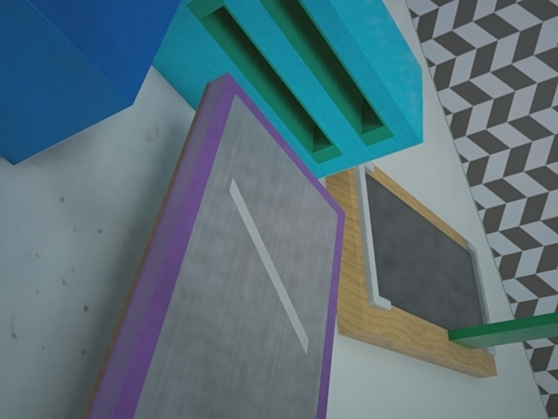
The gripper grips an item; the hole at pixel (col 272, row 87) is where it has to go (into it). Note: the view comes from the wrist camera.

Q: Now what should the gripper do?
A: Tilt the item's rear end 3° further from the camera, pivoting on its leading end. Shift the item 0.82 cm to the left. Then guide it straight in.
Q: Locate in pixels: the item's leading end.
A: (281, 153)
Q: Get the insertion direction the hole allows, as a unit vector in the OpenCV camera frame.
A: [0.14, -0.76, 0.63]
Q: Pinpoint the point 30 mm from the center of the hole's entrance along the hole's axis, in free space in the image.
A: (259, 143)
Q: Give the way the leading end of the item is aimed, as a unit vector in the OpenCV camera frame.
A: [0.14, -0.73, 0.67]
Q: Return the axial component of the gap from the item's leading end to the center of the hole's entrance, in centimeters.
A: 3.23
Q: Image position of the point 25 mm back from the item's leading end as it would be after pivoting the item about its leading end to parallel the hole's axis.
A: (270, 210)
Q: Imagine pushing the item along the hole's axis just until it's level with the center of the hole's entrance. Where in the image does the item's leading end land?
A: (293, 91)
